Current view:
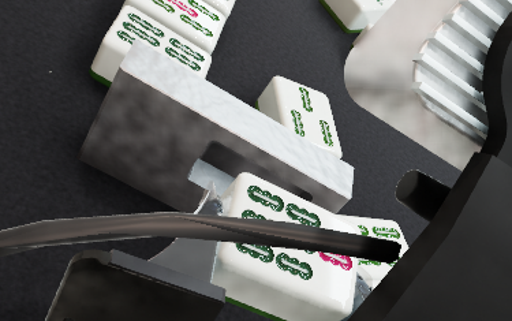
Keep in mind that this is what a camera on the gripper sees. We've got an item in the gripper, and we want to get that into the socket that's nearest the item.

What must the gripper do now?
Swing the item's rear end 11° nearer to the camera, pivoting on its leading end. Move the item 15.3 mm to the left and 25.9 mm further from the camera. Then slide it straight in.

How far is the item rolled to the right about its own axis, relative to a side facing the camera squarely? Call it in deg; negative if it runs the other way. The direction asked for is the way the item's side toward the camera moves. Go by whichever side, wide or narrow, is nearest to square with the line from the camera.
23

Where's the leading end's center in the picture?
x=288, y=213

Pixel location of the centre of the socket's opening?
x=249, y=187

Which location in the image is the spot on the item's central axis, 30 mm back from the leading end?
x=273, y=293

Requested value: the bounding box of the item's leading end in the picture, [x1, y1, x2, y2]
[214, 166, 363, 253]

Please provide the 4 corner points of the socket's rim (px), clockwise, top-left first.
x=211, y=138, x=315, y=196, x=284, y=230, x=184, y=177

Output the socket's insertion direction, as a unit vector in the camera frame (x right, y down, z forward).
[0.12, -0.73, 0.67]

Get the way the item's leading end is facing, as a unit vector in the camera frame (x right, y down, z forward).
[0.15, -0.84, 0.52]

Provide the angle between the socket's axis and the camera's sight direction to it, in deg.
42°

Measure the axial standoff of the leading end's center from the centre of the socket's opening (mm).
37.0 mm

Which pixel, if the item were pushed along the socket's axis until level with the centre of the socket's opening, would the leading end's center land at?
x=301, y=143
